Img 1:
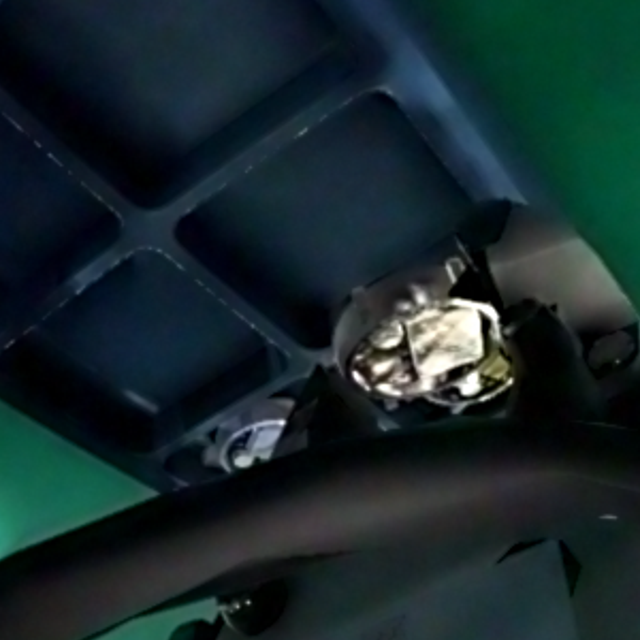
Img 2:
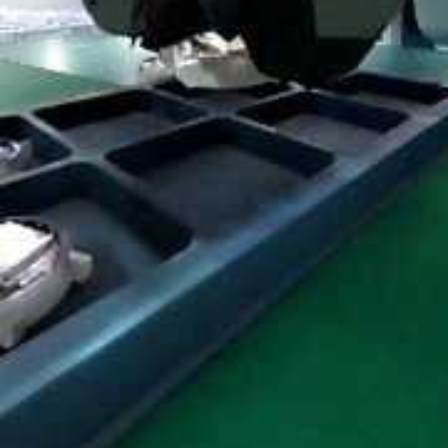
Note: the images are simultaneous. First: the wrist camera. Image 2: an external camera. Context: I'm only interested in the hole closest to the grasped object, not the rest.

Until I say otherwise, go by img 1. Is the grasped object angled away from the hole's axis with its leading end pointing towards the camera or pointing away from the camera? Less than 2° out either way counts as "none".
Towards
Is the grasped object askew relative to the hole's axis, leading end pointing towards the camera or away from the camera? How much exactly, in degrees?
Towards, 8°
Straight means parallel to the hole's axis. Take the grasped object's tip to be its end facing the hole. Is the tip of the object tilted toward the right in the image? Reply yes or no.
no
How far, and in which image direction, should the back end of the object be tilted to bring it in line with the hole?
3° to the left
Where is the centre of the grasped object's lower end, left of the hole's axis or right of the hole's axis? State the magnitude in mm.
Right, 10.7 mm
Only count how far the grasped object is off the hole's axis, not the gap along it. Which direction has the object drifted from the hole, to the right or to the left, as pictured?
It has drifted to the right.
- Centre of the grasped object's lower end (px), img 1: (412, 317)
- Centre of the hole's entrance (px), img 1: (342, 235)
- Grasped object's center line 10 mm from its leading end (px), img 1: (426, 354)
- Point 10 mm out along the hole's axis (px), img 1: (348, 262)
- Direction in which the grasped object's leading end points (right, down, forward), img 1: [-0.31, -0.74, 0.60]
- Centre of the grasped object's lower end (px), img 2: (237, 69)
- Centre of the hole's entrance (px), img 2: (221, 156)
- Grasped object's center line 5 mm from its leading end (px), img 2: (235, 54)
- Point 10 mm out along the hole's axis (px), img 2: (221, 130)
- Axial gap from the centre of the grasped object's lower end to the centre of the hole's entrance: 33.8 mm
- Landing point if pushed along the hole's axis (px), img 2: (235, 167)
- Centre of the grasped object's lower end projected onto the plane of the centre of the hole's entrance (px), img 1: (383, 221)
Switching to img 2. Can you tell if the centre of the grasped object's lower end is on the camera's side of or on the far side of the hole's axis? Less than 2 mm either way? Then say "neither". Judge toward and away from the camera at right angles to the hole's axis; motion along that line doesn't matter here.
Camera's side
